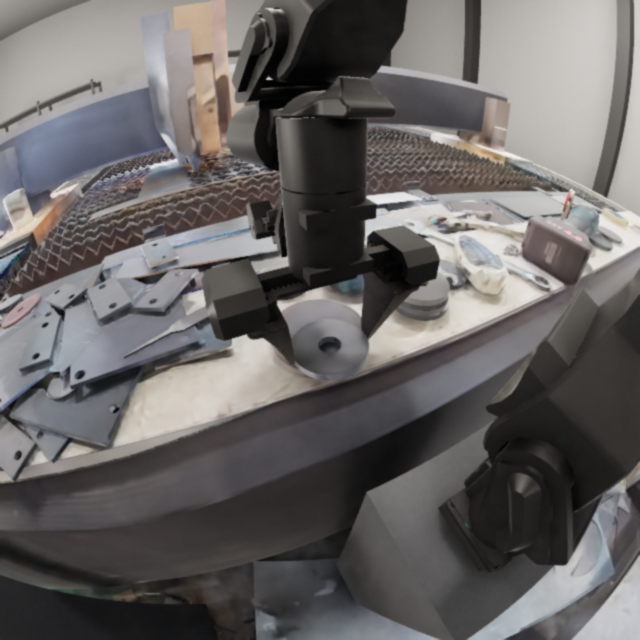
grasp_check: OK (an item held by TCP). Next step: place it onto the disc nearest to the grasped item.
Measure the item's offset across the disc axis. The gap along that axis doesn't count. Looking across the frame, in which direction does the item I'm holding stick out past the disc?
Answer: To the right.

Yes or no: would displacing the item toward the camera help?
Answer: No

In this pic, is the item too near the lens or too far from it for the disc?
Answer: Too near

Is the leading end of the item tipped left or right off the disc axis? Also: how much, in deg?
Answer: Right, 1°

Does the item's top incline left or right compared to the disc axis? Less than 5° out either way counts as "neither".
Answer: neither

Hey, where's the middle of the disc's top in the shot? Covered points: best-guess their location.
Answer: [318, 328]

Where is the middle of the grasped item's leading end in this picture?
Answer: [329, 350]

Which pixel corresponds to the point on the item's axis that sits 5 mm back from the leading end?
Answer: [329, 346]

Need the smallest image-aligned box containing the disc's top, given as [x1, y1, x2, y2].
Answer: [270, 299, 366, 365]

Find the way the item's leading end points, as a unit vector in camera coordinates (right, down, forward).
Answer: [0.03, 0.76, 0.65]

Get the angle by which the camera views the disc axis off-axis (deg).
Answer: 47°

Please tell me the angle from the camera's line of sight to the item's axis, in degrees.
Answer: 44°

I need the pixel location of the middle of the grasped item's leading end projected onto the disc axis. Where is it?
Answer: [317, 327]

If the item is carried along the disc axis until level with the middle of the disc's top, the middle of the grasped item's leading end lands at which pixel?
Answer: [329, 351]
